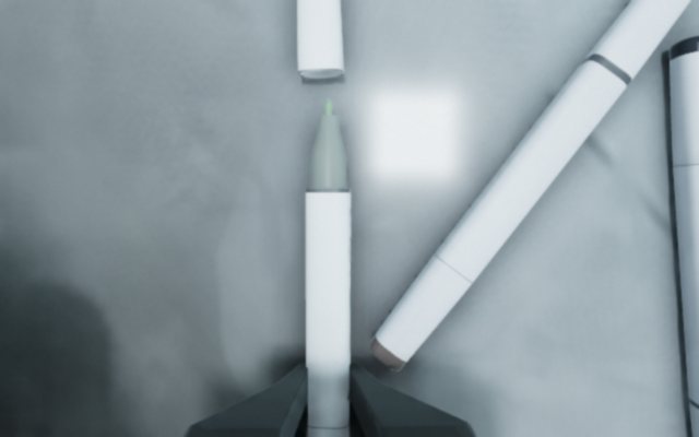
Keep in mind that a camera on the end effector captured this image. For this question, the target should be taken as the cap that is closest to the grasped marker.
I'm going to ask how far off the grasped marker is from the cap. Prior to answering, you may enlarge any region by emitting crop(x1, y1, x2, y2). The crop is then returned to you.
crop(220, 50, 410, 240)
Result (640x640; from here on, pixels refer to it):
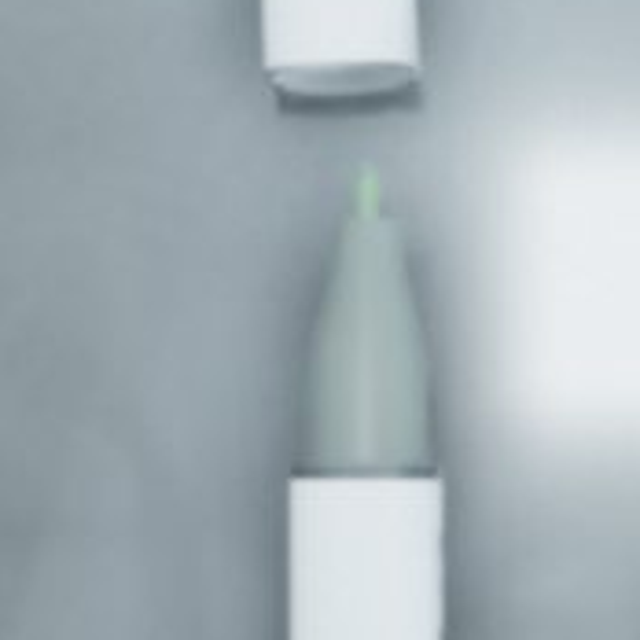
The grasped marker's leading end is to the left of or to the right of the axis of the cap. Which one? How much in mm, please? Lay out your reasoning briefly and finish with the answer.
Leading end at (367, 160), cap at (343, 81)
Gap along the axis ≈ 7.6 mm
Pushed straight in, it lands at (365, 80)
Its miss has a component of 22.0 px to the right
Scale that way ≈ 10.35 px/mm
Offset = 22.0 / 10.35 = 2.1 mm
Answer: right, 2.1 mm
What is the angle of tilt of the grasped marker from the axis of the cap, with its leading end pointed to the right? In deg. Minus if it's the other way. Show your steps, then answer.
Leading end at (367, 160)
30 mm back along its center line: (367, 470)
If it were straight, that would be at (377, 470)
The difference has a component of 10.4 px to the left
At about 10.24 px/mm, that's 10.4 / 10.24 = 1.0 mm
Its back end leans asin(1.0 / 30) = 2° that way, so its leading end points to the right
Answer: 2
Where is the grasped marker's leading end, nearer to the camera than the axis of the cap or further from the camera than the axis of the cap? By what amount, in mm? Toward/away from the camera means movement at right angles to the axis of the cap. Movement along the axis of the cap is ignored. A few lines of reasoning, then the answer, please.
Leading end at (367, 160), cap at (343, 81)
Gap along the axis ≈ 7.6 mm
Pushed straight in, it lands at (365, 80)
Its miss has a component of 0.6 px nearer to the camera
Scale that way ≈ 2.34 px/mm
Offset = 0.6 / 2.34 = 0.3 mm
Answer: nearer, 0.3 mm
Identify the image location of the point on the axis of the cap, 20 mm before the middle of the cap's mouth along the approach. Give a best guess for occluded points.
(350, 289)
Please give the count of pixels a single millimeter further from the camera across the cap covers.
2.3
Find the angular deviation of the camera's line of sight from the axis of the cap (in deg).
77 degrees
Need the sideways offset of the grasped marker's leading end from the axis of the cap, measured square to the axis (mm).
2.1 mm
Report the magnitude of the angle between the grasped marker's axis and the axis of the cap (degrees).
2 degrees
